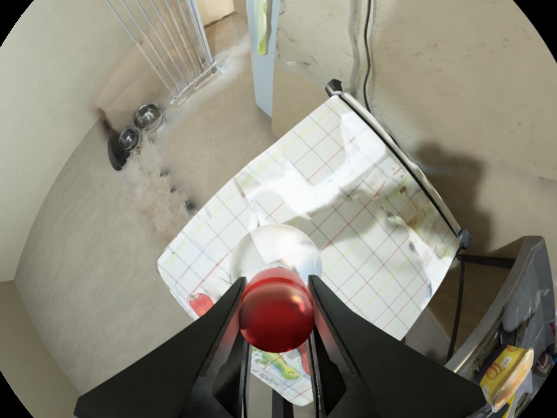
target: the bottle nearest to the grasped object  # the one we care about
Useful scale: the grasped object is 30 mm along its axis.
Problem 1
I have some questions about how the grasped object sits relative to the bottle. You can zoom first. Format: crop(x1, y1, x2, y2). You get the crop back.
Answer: crop(220, 220, 330, 330)
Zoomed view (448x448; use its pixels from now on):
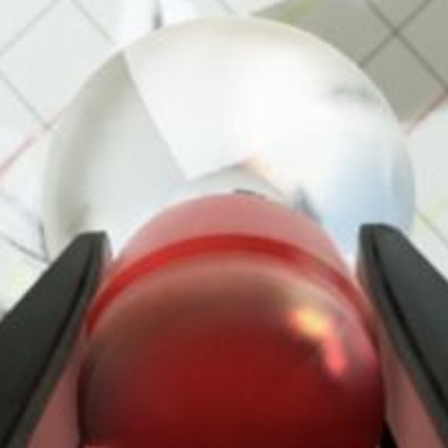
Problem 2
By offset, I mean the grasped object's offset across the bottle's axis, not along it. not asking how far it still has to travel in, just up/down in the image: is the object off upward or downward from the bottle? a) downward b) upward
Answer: b
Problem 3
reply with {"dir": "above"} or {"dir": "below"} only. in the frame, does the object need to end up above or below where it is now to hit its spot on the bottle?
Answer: {"dir": "below"}
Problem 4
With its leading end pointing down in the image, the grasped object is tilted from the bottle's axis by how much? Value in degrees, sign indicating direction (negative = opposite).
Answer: 0
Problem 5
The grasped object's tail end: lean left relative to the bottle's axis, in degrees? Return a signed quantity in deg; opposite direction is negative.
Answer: 0
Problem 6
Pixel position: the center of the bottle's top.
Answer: (228, 265)
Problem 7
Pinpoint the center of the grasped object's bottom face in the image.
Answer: (231, 312)
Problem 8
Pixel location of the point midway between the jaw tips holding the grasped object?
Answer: (229, 279)
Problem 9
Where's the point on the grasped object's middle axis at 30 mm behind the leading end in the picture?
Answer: (231, 424)
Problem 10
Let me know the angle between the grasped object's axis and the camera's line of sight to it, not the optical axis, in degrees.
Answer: 18°
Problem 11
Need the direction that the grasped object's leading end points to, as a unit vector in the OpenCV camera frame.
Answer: [-0.01, 0.08, 1.00]
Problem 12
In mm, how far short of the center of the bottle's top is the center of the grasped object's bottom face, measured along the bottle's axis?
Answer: 26.5 mm
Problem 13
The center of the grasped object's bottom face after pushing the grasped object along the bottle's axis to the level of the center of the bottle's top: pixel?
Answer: (231, 254)
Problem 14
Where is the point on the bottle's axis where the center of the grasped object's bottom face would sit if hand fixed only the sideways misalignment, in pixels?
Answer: (228, 326)
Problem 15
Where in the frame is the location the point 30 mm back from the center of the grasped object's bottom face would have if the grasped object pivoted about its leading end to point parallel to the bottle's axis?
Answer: (231, 426)
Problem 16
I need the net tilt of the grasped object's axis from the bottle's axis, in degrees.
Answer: 0°
